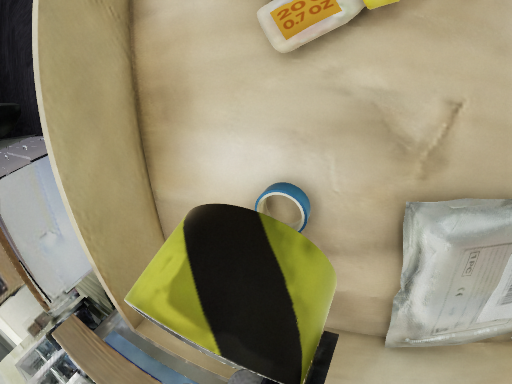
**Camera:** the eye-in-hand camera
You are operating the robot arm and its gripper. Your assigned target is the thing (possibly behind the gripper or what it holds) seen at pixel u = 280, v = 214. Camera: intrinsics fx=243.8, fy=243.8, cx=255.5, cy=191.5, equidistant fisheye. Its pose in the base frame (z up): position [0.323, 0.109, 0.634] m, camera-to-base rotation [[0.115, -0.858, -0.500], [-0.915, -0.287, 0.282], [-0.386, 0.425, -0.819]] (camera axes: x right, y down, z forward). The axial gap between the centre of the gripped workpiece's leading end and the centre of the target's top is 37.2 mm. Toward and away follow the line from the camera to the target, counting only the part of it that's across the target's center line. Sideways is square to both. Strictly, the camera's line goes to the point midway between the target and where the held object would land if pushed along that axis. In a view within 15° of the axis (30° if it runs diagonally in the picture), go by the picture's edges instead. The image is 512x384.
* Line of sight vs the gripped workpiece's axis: 64.8°
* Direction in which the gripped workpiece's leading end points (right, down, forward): [0.40, -0.65, 0.64]
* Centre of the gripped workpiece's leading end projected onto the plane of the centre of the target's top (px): (277, 225)
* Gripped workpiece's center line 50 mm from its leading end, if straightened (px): (205, 339)
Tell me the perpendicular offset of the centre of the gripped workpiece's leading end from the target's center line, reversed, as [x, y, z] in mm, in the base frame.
[8.2, 0.0, 0.0]
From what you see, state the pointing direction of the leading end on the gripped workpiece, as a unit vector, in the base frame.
[0.29, 0.00, -0.96]
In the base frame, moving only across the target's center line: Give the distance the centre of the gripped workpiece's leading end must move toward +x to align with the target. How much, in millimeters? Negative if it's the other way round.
8.2
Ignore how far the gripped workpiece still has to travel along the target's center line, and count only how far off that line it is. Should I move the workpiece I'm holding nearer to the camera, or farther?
I should move it nearer.
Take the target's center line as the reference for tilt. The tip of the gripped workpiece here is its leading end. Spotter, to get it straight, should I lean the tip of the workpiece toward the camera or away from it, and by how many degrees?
Away from the camera, 16.1°
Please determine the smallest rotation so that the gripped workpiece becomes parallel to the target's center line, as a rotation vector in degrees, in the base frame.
[0, 17, 0]
